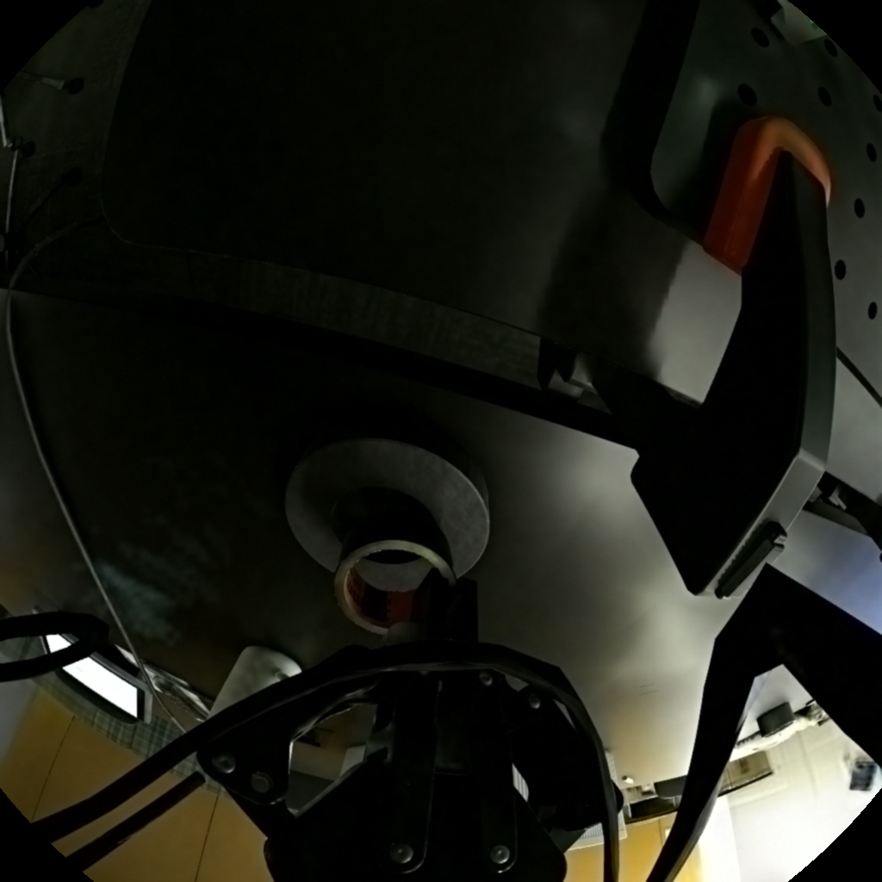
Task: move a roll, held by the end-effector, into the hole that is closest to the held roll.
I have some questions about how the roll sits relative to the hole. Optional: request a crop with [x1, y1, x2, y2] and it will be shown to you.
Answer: [290, 400, 550, 660]
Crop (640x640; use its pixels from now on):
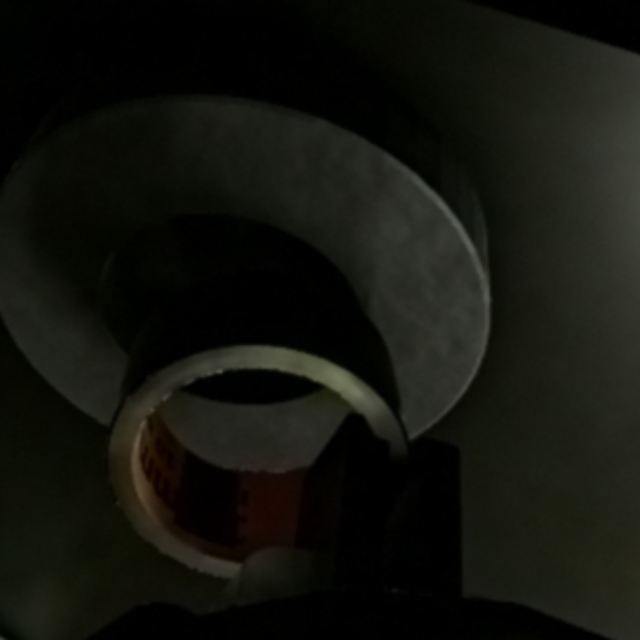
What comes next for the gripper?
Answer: Tilt the roll's rear end 3.3 deg left and 18.7 deg away from the camera, pivoting on its leading end. Shift the roll 8.1 mm left and 5.7 mm towards the camera. Then guide it straight in.
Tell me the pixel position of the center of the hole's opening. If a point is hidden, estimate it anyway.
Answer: (228, 319)
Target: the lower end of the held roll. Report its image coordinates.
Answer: (259, 387)
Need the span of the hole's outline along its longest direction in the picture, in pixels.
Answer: 268
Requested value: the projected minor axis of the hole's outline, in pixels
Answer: 184
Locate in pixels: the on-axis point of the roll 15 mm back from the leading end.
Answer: (257, 434)
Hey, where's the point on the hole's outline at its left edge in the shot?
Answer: (98, 286)
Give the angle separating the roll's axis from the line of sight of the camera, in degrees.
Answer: 31.2
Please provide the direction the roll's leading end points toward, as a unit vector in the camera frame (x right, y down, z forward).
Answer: [-0.07, -0.24, 0.97]
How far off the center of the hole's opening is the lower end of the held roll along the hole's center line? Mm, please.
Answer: 9.3 mm
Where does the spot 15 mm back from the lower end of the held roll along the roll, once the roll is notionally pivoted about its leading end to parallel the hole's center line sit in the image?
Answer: (246, 454)
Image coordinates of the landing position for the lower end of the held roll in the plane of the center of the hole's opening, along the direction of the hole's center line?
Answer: (267, 349)
